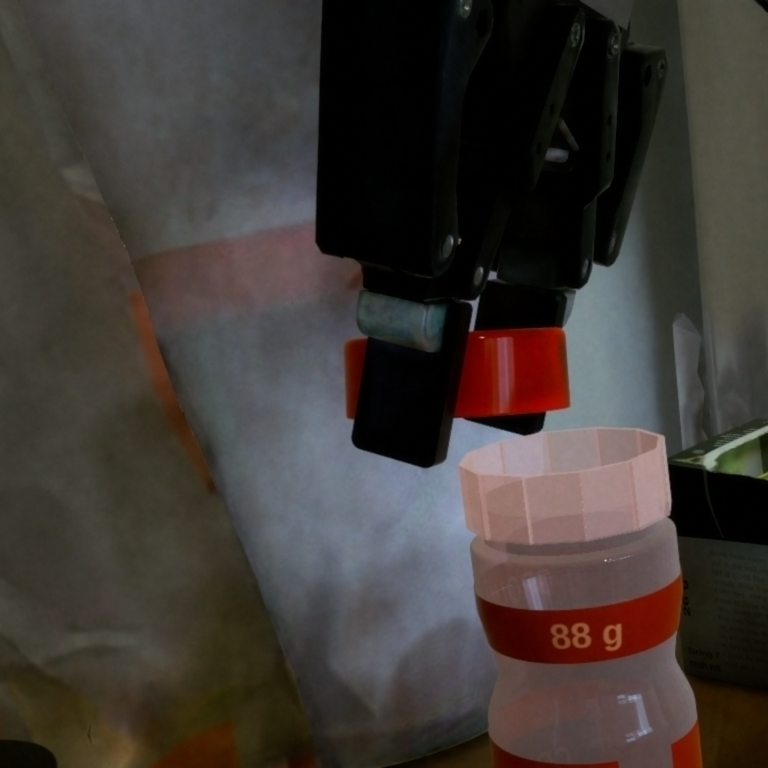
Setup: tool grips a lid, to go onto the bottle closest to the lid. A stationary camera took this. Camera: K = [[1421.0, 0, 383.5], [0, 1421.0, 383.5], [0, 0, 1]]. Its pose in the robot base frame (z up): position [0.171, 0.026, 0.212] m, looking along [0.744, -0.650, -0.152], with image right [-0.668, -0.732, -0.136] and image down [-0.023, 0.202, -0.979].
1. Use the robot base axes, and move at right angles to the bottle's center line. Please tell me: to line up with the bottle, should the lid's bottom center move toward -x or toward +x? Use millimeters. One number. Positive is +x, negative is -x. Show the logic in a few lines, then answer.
Move to the right ≈ 23.1 mm, along [-0.72, -0.70, 0.00]
Move away from the viewer ≈ -13.0 mm, along [0.70, -0.72, 0.00]
x: 23.1 × -0.72 + -13.0 × 0.7 = -25.7 mm
Answer: -25.7
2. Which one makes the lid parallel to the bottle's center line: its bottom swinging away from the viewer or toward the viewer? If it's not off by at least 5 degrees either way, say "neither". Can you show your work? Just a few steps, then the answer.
Bottom at (458, 412)
10 mm back along its center line: (455, 371)
If it were straight, that would be at (452, 372)
The difference has a component of 0.9 px away from the viewer
At about 0.63 px/mm, that's 0.9 / 0.63 = 1.4 mm
Its back end leans asin(1.4 / 10) = 8° that way, so its bottom points toward the viewer
Answer: away
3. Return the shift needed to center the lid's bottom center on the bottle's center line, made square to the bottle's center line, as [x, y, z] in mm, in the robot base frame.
[-25.6, -6.7, 0.0]
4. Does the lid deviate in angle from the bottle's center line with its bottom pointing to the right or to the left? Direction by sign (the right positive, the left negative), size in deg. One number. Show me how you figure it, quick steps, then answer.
Bottom at (458, 412)
10 mm back along its center line: (455, 371)
If it were straight, that would be at (452, 372)
The difference has a component of 3.0 px to the right
At about 4.14 px/mm, that's 3.0 / 4.14 = 0.7 mm
Its back end leans asin(0.7 / 10) = 4° that way, so its bottom points to the left
Answer: -4
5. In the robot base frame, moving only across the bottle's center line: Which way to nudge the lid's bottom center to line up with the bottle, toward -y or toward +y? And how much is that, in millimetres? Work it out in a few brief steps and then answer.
Move to the right ≈ 23.1 mm, along [-0.72, -0.70, 0.00]
Move away from the viewer ≈ -13.0 mm, along [0.70, -0.72, 0.00]
y: 23.1 × -0.7 + -13.0 × -0.72 = -6.8 mm
Answer: 6.8 mm -y
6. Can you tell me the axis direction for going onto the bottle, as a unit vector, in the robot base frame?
[0.00, 0.00, -1.00]
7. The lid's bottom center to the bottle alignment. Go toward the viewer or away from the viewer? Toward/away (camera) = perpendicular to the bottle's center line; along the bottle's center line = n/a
toward
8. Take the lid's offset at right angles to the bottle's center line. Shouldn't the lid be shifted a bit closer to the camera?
Yes
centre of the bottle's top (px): (561, 450)
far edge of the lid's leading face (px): (460, 408)
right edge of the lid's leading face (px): (571, 406)
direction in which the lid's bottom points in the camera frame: [0.06, 1.00, 0.02]
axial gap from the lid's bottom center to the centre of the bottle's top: 9.5 mm
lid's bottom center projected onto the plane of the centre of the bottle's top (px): (463, 451)
